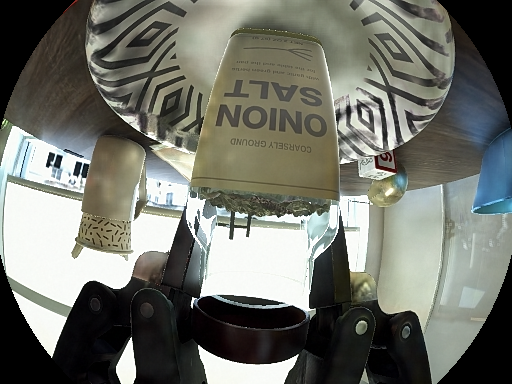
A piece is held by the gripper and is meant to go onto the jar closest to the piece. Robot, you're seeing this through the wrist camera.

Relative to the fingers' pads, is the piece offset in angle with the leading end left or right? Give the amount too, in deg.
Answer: Right, 2°

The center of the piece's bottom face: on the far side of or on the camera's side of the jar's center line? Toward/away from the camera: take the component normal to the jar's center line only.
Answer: Far side

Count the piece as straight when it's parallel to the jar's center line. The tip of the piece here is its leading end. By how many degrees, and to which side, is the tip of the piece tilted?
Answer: 2° to the right

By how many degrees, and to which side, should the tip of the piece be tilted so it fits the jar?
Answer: 2° to the left

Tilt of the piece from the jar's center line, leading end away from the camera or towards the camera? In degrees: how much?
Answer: Away, 10°

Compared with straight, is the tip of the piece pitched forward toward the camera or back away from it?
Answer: The tip is pitched back away from the camera.

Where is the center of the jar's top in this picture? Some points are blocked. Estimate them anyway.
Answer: (254, 284)

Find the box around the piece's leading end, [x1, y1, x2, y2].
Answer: [193, 294, 310, 330]

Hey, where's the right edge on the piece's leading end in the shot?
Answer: (308, 312)

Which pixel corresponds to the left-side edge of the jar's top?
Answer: (201, 277)

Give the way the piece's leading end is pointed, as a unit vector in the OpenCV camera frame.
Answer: [0.13, -0.93, 0.34]

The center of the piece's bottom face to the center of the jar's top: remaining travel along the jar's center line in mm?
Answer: 11.1 mm

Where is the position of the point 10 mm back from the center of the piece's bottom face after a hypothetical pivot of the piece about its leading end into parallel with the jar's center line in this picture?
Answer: (249, 329)

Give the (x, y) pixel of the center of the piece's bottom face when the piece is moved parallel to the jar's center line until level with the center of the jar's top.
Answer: (254, 282)

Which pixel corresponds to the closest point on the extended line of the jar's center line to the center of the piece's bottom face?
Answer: (251, 311)
